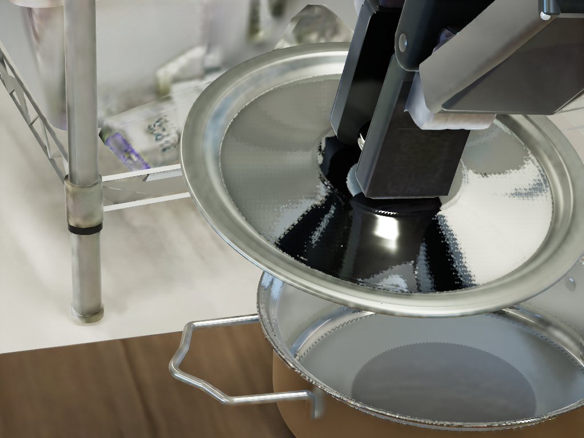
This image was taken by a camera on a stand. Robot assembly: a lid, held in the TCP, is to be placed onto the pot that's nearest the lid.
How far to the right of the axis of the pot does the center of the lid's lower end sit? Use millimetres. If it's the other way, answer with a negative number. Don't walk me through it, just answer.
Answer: -18

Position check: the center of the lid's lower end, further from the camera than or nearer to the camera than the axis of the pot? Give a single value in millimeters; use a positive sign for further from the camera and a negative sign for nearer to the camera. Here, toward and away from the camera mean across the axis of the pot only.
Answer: -16

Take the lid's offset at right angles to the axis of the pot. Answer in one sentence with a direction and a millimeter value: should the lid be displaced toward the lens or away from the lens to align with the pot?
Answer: It should be displaced 16 mm away from the lens.

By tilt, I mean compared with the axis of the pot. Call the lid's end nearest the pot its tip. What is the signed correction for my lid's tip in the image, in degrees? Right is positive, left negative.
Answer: 8°

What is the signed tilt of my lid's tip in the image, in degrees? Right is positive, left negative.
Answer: -8°

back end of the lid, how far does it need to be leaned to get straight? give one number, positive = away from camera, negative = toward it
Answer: +7°

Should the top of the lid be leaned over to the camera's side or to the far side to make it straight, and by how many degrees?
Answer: To the far side, 7 degrees.

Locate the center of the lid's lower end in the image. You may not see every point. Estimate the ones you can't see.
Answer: (386, 178)

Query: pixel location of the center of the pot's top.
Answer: (452, 302)

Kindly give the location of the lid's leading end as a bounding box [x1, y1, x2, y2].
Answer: [209, 69, 561, 301]

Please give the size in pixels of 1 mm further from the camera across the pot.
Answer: 2.2

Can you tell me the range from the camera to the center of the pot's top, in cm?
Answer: 52.3 cm

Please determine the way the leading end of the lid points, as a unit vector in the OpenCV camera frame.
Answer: [-0.16, 0.75, 0.64]

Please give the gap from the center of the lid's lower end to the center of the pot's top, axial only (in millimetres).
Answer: 45 mm

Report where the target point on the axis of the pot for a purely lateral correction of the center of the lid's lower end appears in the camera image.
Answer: (466, 149)

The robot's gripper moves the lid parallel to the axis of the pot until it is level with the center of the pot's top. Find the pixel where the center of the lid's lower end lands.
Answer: (376, 334)
